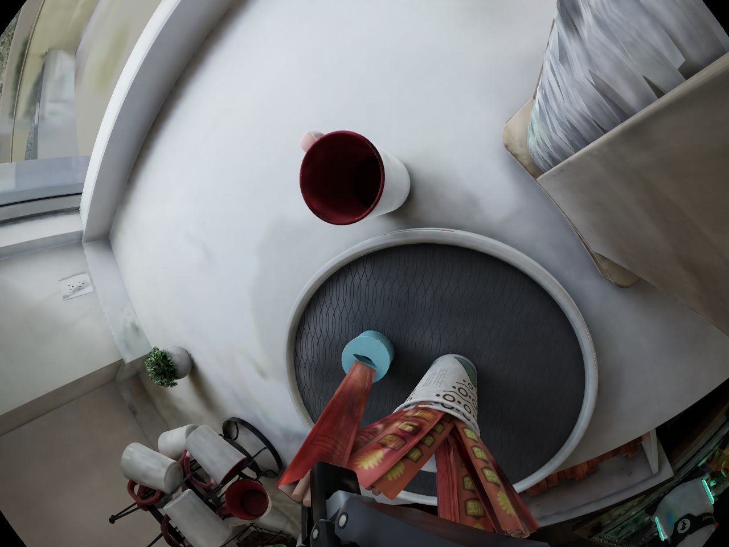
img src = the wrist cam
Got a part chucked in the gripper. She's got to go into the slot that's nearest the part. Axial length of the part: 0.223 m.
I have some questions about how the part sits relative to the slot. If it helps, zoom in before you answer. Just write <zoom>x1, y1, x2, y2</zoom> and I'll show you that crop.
<zoom>300, 320, 400, 420</zoom>
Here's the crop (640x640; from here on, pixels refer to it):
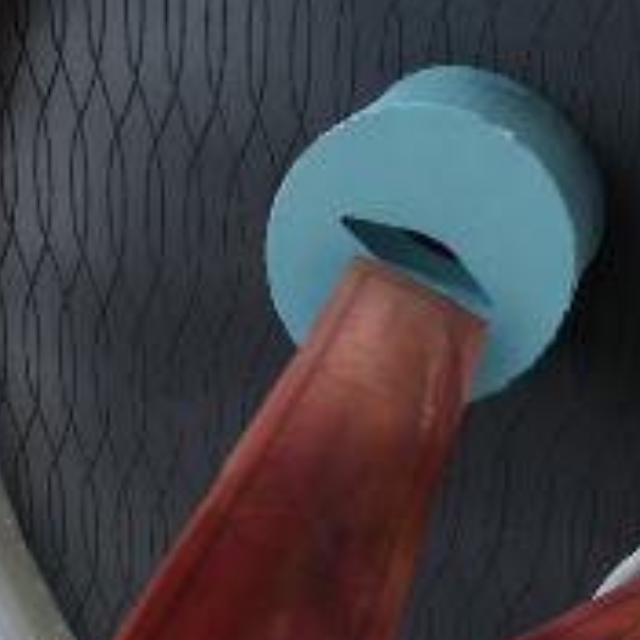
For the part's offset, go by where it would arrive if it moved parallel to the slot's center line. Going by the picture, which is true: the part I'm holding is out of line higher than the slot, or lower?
lower
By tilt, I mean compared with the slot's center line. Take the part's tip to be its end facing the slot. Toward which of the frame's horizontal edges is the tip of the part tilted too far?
Toward the top edge
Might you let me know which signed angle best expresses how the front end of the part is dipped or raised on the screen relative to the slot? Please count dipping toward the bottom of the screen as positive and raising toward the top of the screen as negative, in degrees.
-5°
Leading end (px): x=423, y=286
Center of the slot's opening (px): x=419, y=258
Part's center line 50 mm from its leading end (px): x=382, y=378
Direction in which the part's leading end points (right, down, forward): [0.12, 0.03, 0.99]
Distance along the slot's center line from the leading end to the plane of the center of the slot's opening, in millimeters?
Unclear from nearly end-on: probably 0 to 7 mm. A side view would help.
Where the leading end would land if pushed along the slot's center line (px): x=424, y=284
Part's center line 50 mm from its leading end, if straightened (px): x=374, y=352
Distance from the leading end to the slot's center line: 4.7 mm
